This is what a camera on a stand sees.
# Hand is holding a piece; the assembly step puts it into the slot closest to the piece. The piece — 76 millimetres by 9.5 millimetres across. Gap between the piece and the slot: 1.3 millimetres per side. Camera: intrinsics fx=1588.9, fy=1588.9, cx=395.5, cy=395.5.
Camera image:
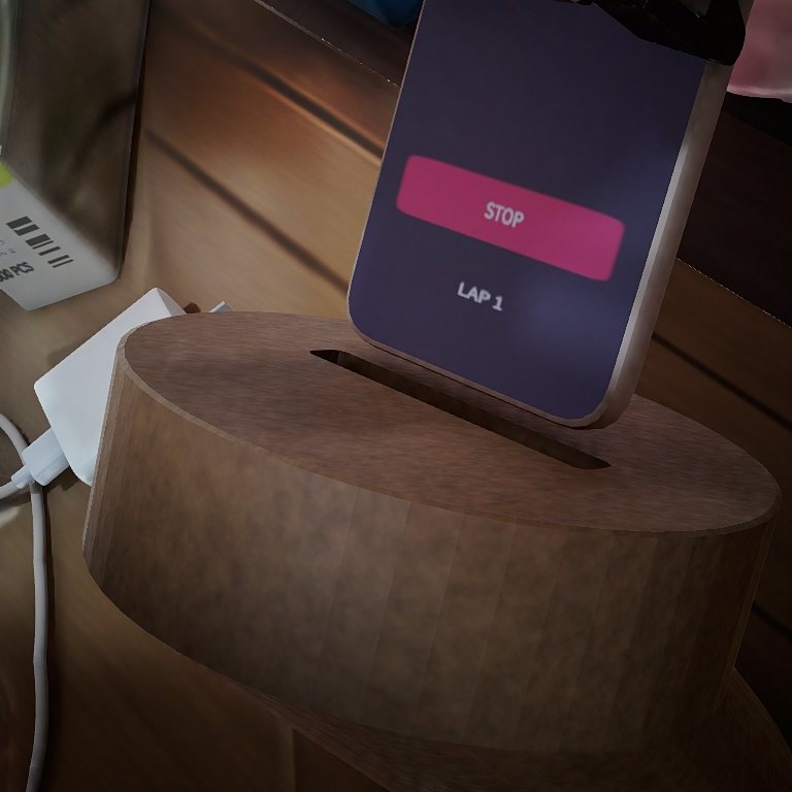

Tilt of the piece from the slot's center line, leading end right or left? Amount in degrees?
left, 2°

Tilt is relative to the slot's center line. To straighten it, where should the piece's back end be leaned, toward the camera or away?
It should be leaned toward the camera.

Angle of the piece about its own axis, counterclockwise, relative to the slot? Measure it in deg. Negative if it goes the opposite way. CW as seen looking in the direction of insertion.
0

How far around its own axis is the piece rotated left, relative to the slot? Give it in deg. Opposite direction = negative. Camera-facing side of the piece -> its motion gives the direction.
0

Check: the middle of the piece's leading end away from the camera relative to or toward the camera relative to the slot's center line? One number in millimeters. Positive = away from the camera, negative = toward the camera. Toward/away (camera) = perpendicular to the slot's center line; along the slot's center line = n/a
8.0

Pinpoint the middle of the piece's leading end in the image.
(469, 386)

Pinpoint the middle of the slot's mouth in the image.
(451, 405)

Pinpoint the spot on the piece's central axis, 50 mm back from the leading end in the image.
(532, 163)

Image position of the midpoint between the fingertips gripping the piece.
(590, 21)

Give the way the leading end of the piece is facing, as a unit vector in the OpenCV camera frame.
[-0.26, 0.94, 0.20]

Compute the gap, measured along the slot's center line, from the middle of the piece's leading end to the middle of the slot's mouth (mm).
3.1 mm

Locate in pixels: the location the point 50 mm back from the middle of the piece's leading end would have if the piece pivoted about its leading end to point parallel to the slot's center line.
(522, 161)

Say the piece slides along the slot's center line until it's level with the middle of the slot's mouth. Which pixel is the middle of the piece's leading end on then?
(466, 399)
